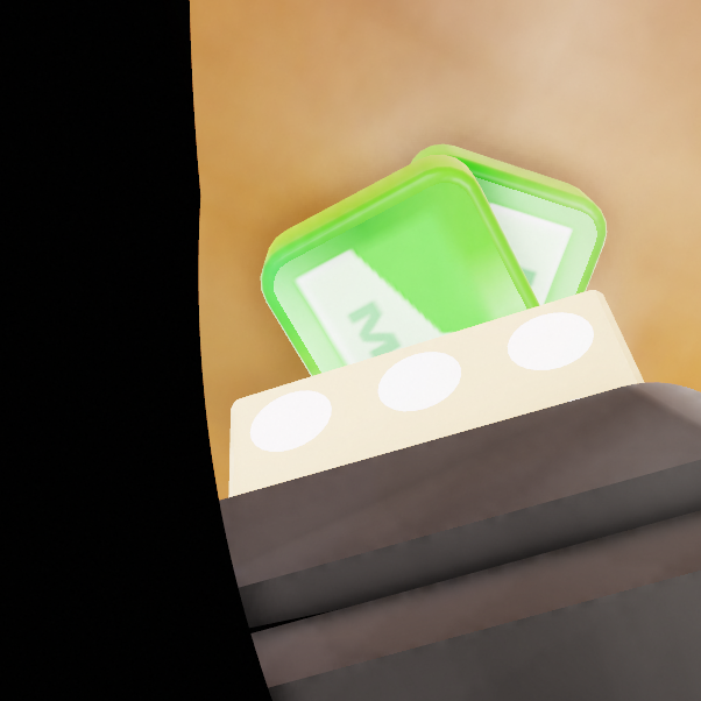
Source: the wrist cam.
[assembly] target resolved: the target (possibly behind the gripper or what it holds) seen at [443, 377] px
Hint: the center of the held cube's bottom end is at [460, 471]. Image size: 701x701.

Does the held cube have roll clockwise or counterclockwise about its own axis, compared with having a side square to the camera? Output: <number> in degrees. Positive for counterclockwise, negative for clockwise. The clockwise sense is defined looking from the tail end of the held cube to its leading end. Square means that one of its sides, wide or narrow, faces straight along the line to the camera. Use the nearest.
6
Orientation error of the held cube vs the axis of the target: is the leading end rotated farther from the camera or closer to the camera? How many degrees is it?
Closer, 18°
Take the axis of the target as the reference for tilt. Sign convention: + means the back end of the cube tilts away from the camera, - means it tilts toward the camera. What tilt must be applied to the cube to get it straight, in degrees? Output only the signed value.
-18
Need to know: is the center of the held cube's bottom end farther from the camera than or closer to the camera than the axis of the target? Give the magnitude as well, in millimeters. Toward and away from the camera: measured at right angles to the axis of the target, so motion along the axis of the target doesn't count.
Closer, 11.8 mm
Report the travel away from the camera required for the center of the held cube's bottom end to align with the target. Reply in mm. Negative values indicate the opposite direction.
11.8
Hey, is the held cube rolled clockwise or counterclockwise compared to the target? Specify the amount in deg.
Clockwise, 10°
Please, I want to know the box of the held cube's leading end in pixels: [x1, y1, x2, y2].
[228, 282, 653, 622]
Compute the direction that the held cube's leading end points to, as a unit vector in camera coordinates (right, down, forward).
[-0.13, -0.61, 0.78]
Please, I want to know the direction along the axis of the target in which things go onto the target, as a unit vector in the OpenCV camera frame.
[-0.07, -0.35, 0.94]
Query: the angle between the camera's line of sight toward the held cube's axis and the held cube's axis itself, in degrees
44°
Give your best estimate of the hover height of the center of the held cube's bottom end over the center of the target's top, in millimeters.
70.8 mm
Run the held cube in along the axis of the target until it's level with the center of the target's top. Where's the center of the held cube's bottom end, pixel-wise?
[428, 329]
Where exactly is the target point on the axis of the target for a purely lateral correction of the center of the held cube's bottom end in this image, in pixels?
[480, 535]
